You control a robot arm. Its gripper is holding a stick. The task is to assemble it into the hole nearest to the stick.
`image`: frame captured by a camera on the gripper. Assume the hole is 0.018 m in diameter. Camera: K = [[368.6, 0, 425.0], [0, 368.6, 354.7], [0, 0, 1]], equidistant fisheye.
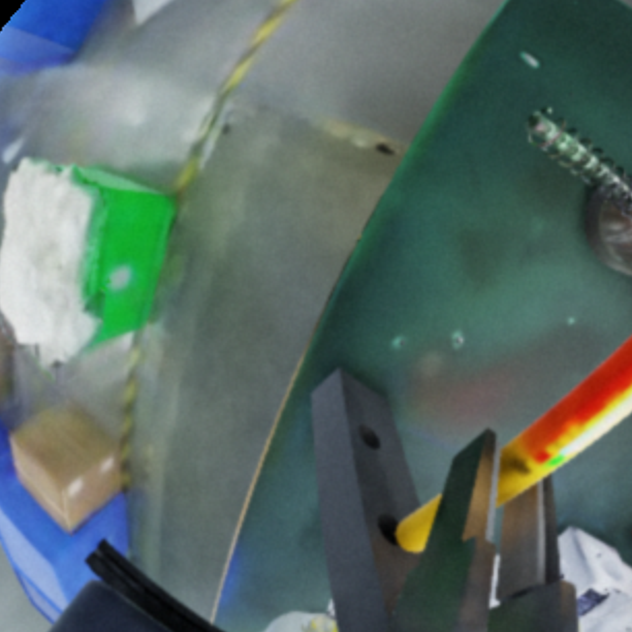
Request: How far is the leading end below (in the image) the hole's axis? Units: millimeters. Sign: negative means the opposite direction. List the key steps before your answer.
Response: Leading end at (409, 536), hole at (391, 529)
Gap along the axis ≈ 6.2 mm
Pushed straight in, it lands at (400, 542)
Its miss has a component of 16.0 px toward the bottom of the picture
Scale that way ≈ 2.06 px/mm
Offset = 16.0 / 2.06 = 7.8 mm
=> 7.8
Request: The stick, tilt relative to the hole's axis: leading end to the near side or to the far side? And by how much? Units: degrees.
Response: 20 deg to the far side
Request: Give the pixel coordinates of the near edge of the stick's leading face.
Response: (398, 544)
